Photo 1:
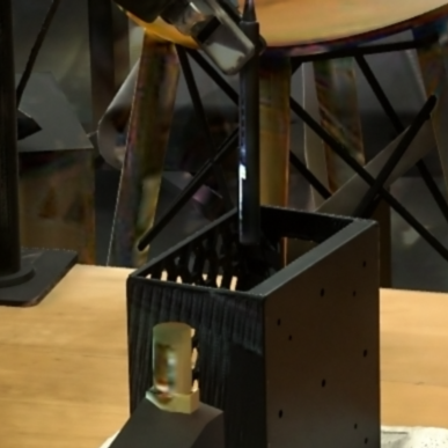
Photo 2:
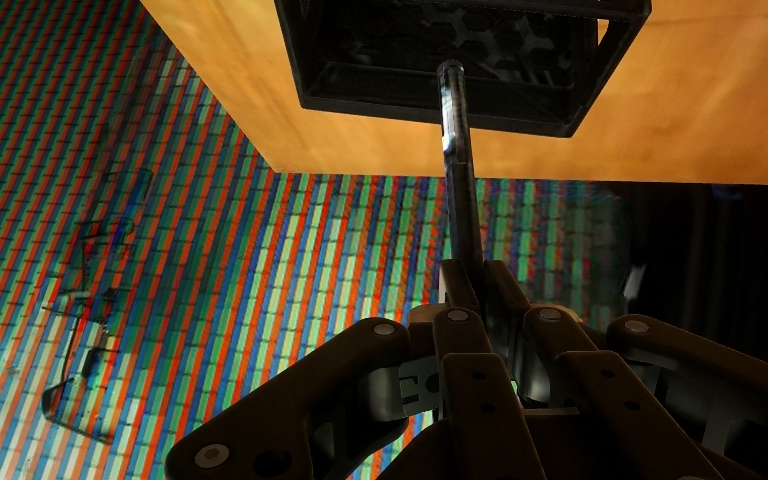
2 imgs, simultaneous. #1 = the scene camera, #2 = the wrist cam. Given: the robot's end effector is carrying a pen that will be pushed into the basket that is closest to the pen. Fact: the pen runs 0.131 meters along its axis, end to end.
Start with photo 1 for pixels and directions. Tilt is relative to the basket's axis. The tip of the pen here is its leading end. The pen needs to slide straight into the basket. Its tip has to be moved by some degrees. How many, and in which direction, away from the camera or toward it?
9.1 degrees, away from the camera.
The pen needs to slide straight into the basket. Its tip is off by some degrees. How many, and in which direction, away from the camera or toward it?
9.1 degrees, toward the camera.
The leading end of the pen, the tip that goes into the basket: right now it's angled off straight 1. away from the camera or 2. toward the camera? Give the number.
2
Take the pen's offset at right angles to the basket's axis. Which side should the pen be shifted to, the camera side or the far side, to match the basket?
The camera side, 3.0 mm.
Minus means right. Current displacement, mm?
-1.2 mm
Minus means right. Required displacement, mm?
1.2 mm
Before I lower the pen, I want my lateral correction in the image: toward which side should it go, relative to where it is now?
The left.
